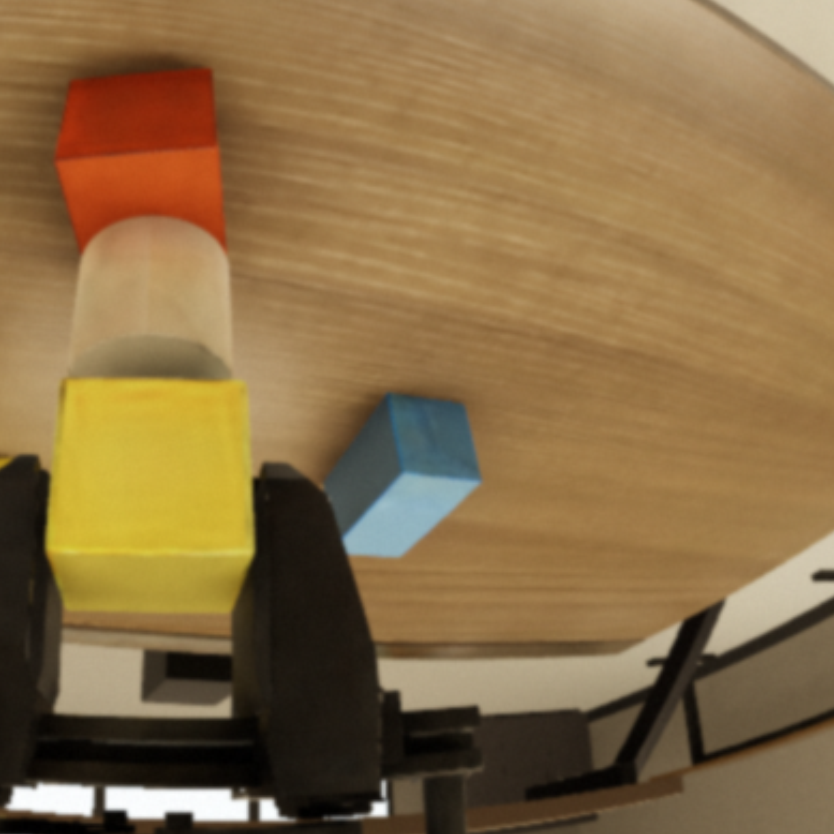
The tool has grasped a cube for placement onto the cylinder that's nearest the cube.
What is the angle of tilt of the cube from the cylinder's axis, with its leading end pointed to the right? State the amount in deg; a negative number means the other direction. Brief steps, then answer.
Leading end at (152, 424)
20 mm back along its center line: (150, 532)
If it were straight, that would be at (148, 530)
The difference has a component of 2.4 px to the right
At about 6.32 px/mm, that's 2.4 / 6.32 = 0.4 mm
Its back end leans asin(0.4 / 20) = 1° that way, so its leading end points to the left
=> -1
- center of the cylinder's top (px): (150, 388)
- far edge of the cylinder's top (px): (148, 434)
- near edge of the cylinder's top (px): (151, 333)
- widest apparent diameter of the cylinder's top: 167 px
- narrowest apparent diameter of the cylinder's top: 100 px
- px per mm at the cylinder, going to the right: 5.6
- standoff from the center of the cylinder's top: 7.5 mm
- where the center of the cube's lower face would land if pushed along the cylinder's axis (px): (153, 389)
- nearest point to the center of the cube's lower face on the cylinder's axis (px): (148, 424)
